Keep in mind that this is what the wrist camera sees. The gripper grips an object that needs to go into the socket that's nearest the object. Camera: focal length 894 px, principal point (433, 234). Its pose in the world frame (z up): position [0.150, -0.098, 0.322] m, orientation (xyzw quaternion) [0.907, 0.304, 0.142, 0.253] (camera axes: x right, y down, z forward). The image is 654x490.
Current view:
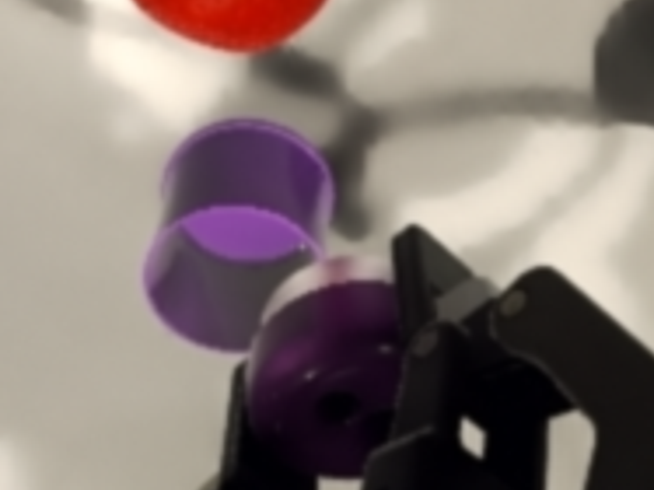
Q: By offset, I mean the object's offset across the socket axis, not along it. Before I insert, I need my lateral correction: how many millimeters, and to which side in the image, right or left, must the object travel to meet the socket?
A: 26.4 mm, left
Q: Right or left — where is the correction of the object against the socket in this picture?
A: Left
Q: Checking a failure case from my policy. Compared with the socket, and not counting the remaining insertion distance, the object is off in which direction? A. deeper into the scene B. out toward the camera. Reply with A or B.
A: B
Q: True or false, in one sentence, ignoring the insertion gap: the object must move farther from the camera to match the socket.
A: True, it must move farther from the camera.
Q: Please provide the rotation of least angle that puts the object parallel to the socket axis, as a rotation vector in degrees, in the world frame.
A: [-1, -5, 0]
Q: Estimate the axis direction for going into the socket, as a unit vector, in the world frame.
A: [0.00, 0.00, -1.00]
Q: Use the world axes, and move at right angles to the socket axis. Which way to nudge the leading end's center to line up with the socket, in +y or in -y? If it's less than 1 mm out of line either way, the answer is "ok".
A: -y
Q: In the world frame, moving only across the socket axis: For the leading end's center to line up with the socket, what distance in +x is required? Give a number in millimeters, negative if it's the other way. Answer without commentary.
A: -20.4
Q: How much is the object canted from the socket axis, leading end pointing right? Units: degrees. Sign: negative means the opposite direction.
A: -4
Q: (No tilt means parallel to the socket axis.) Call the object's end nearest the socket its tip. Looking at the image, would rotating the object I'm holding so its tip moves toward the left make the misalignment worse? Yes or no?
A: Yes
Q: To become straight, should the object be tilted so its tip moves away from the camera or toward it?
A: It should be tilted so its tip moves away from the camera.
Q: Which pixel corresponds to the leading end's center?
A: (352, 326)
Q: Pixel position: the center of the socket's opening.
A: (237, 283)
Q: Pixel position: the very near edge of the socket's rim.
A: (238, 210)
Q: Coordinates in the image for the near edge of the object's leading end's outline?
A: (359, 255)
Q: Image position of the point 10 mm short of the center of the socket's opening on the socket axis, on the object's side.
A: (234, 309)
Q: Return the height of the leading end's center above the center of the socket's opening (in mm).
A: 19.6 mm
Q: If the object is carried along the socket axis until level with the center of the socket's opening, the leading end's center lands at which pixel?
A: (349, 274)
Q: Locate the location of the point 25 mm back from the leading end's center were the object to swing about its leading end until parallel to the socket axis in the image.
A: (355, 405)
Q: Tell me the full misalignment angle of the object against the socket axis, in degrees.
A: 5°
